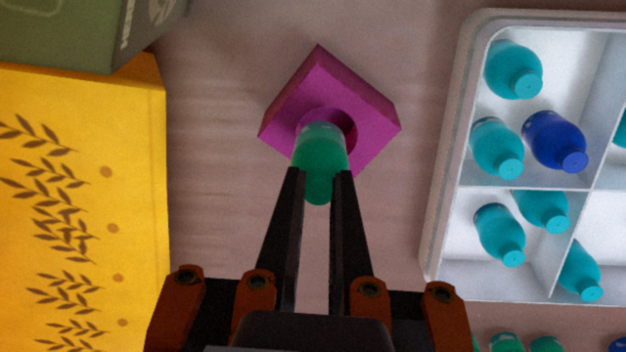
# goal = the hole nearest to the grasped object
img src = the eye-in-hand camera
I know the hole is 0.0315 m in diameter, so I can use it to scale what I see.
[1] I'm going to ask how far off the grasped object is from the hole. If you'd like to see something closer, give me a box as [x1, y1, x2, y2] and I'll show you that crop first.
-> [240, 60, 400, 220]
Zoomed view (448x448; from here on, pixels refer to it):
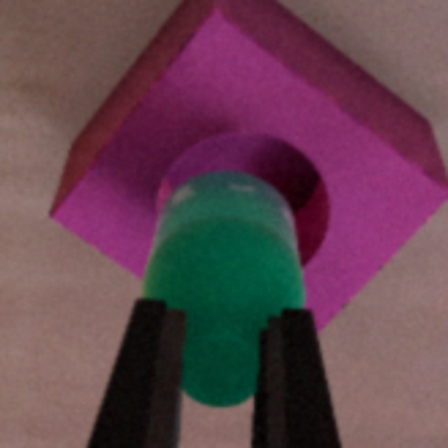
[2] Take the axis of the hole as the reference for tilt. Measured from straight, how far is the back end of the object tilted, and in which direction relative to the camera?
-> 4.4°, away from the camera
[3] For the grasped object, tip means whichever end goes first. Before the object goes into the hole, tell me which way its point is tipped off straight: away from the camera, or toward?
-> Toward
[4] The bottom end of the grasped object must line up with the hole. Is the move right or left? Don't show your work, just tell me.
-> right
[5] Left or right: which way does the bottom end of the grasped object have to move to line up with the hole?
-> right
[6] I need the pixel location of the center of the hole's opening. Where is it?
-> (242, 213)
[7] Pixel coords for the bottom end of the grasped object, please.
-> (225, 229)
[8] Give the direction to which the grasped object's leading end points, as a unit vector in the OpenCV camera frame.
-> [0.04, -0.57, 0.82]
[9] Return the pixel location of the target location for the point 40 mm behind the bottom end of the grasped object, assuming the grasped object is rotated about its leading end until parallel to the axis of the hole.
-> (221, 352)
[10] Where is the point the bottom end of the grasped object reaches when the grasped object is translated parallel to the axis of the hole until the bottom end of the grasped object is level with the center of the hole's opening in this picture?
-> (227, 195)
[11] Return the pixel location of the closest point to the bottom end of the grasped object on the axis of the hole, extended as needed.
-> (242, 248)
